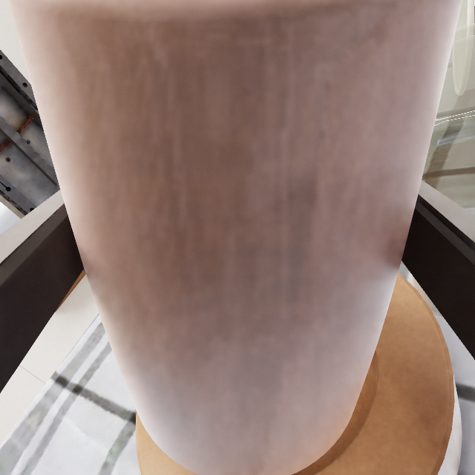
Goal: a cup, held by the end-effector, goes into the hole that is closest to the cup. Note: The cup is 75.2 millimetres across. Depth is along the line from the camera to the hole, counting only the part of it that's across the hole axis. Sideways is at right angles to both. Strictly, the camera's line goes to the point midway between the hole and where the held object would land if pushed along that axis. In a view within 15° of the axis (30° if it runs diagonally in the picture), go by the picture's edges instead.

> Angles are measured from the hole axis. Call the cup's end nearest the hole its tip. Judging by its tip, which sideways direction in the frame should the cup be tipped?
Right
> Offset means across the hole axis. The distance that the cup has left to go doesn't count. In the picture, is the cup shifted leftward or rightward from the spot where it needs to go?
It's shifted leftward.
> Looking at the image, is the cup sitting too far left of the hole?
Yes
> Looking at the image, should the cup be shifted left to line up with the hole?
No
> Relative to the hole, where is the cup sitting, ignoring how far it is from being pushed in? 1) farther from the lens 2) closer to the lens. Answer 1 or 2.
2
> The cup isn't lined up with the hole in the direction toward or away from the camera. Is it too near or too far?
Too near
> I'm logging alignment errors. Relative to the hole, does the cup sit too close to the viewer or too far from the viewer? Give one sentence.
It sits too close to the viewer.
